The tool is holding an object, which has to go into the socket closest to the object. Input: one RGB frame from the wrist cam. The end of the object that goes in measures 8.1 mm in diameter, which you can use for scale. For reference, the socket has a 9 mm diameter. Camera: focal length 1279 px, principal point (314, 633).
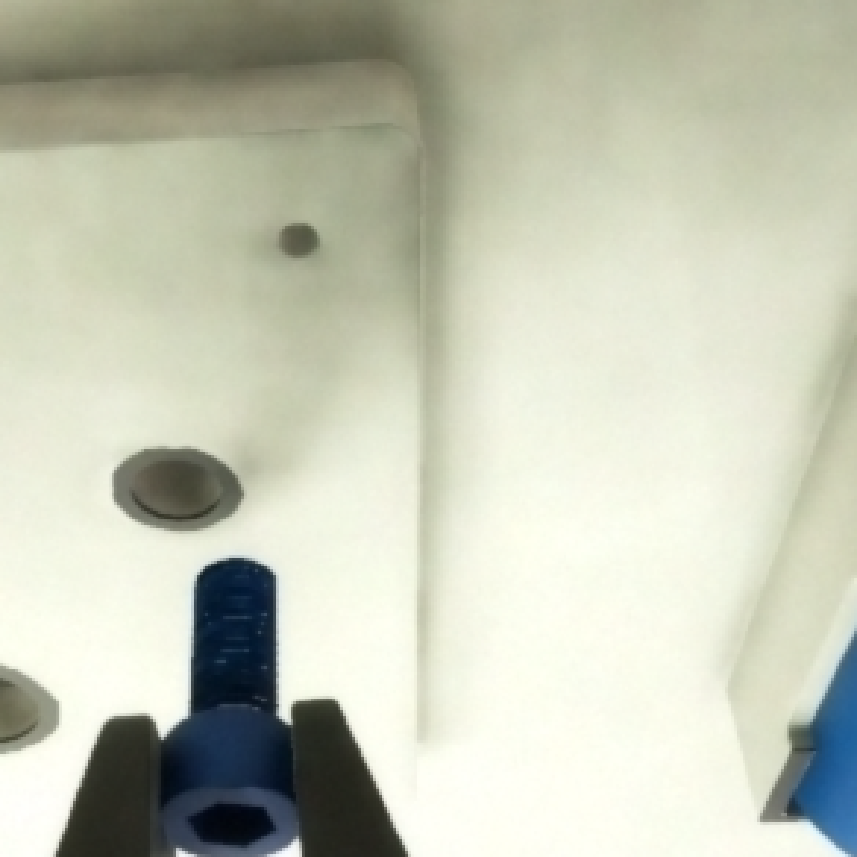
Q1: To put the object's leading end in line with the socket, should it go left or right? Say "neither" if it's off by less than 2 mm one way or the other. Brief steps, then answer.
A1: Leading end at (235, 582), socket at (176, 491)
Gap along the axis ≈ 8.7 mm
Pushed straight in, it lands at (236, 515)
Its miss has a component of 61.2 px right
Scale that way ≈ 9.88 px/mm
Offset = 61.2 / 9.88 = 6.2 mm
=> left
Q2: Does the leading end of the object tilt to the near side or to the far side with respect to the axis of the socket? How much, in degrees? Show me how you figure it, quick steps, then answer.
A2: If it were straight, the object would be seen about 52° from end-on
It's seen about 47° from end-on
Its rear end leans 52 - 47 = 5° to the near side, so its leading end points to the far side
=> 5 deg to the far side
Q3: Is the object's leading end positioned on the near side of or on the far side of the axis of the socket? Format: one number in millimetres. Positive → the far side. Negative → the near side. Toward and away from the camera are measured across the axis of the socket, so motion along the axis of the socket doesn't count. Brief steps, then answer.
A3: Leading end at (235, 582), socket at (176, 491)
Gap along the axis ≈ 8.7 mm
Pushed straight in, it lands at (236, 515)
Its miss has a component of 21.7 px to the far side
Scale that way ≈ 6.54 px/mm
Offset = 21.7 / 6.54 = 3.3 mm
=> 3.3
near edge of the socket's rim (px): (176, 459)
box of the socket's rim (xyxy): [130, 459, 222, 521]
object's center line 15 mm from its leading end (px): (233, 703)
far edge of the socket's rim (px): (176, 521)
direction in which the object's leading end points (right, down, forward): [-0.03, -0.76, 0.65]
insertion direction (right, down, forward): [-0.02, -0.81, 0.58]
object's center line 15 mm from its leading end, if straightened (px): (233, 710)
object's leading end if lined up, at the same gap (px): (172, 558)
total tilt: 5 deg
